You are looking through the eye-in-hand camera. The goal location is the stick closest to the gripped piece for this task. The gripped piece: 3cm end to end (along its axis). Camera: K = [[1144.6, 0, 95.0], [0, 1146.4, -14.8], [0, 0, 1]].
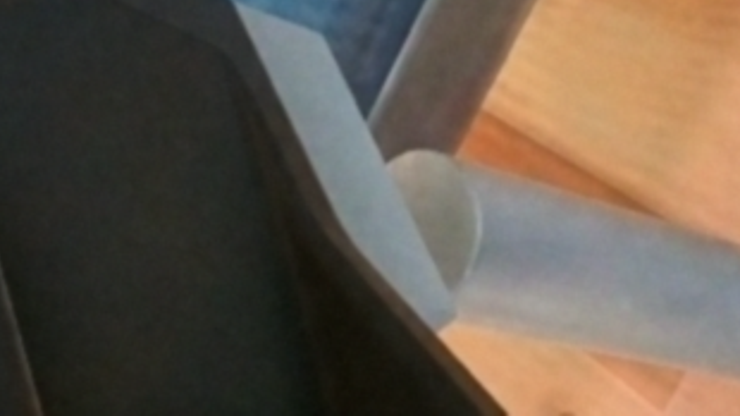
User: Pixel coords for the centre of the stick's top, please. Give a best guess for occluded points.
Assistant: (412,229)
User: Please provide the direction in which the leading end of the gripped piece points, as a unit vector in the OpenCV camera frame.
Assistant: [0.83, 0.29, 0.47]
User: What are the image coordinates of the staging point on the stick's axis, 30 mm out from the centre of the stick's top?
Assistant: (150,162)
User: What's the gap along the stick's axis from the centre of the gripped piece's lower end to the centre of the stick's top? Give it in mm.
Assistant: 18 mm
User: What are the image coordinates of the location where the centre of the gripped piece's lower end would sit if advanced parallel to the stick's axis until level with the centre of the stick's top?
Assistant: (424,299)
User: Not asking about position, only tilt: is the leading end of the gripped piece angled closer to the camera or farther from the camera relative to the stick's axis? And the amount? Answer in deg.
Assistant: 1.5° closer
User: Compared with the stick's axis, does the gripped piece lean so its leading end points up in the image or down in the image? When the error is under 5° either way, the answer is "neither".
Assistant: neither
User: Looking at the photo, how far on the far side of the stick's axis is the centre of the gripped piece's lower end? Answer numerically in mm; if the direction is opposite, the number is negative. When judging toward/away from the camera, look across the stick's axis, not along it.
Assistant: -3
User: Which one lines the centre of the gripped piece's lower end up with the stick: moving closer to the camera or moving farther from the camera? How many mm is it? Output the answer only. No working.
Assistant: 3 mm farther
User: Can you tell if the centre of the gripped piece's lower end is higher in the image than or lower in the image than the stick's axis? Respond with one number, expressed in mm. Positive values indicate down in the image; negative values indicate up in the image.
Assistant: +6
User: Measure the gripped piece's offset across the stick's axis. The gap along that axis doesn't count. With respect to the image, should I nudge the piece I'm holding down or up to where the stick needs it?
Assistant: up
